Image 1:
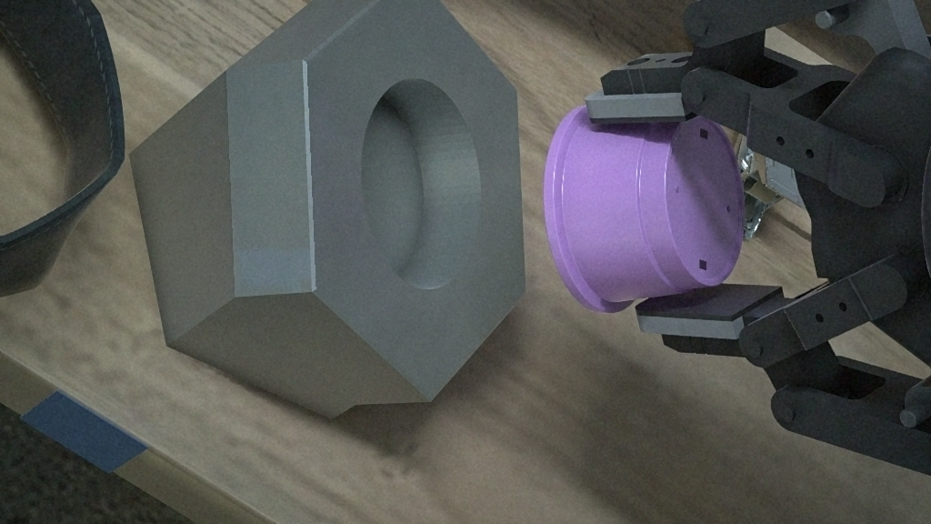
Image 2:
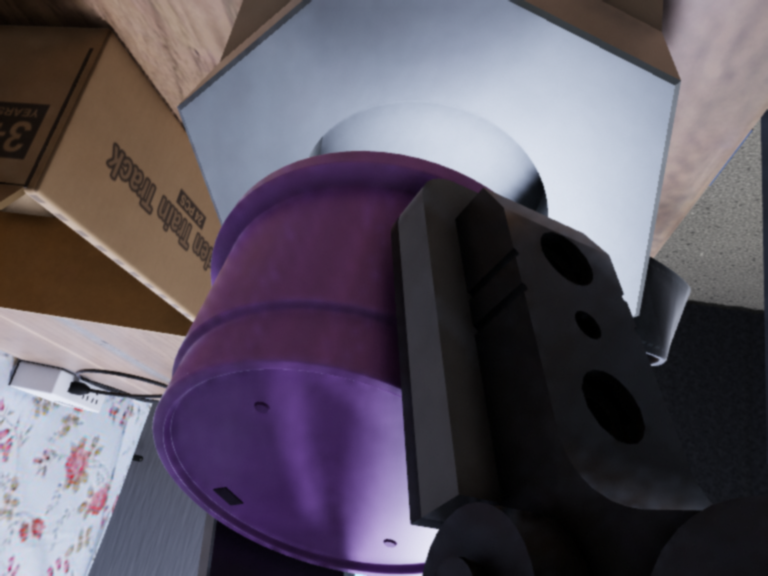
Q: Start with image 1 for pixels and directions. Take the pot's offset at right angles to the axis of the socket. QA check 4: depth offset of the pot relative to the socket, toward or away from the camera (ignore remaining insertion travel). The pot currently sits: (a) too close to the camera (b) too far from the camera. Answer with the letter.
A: b
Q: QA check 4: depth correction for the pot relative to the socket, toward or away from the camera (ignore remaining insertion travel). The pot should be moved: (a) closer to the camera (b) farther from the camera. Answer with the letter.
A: a
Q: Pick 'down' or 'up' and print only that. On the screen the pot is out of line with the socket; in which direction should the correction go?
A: up
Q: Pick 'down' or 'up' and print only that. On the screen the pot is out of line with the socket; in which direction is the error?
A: down
